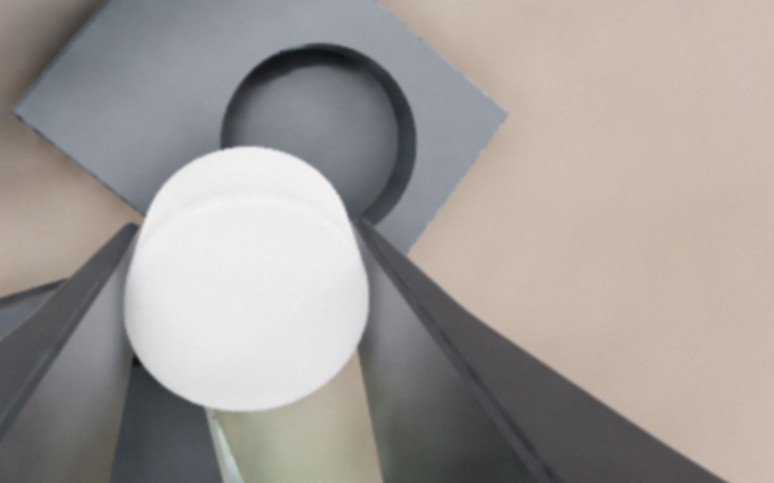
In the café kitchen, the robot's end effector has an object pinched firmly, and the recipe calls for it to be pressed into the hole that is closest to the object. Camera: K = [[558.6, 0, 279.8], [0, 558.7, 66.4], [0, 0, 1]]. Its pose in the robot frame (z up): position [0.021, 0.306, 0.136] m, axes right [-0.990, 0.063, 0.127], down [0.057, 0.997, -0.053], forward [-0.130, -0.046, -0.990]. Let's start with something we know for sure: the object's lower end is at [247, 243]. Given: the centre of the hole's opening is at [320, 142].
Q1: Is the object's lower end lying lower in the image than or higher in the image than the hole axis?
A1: Lower

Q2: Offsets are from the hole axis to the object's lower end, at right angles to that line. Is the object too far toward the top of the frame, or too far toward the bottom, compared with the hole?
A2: Too far toward the bottom

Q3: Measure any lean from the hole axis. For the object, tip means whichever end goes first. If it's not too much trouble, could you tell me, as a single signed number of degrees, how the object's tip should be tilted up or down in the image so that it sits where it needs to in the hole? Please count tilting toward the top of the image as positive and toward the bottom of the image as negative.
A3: -16°

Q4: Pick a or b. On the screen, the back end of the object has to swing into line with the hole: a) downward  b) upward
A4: b

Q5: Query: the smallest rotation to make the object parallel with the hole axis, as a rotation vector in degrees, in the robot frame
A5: [16, -5, 0]

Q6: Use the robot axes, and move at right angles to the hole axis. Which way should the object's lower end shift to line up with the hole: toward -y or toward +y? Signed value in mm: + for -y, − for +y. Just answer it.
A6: 17.2

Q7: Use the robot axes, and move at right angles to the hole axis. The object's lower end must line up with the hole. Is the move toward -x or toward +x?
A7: -x

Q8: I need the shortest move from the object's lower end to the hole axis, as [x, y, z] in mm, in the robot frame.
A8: [-16.9, -17.2, 0.0]

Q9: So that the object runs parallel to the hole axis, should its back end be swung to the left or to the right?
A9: Right

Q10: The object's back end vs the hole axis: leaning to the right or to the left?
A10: Left
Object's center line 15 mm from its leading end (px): [247, 292]

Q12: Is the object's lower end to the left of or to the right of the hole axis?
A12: Left
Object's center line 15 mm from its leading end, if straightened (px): [253, 267]

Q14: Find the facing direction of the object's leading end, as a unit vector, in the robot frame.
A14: [-0.08, -0.27, -0.96]
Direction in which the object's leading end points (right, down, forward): [-0.06, -0.22, 0.97]
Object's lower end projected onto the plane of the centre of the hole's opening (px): [244, 233]
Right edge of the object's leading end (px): [349, 243]
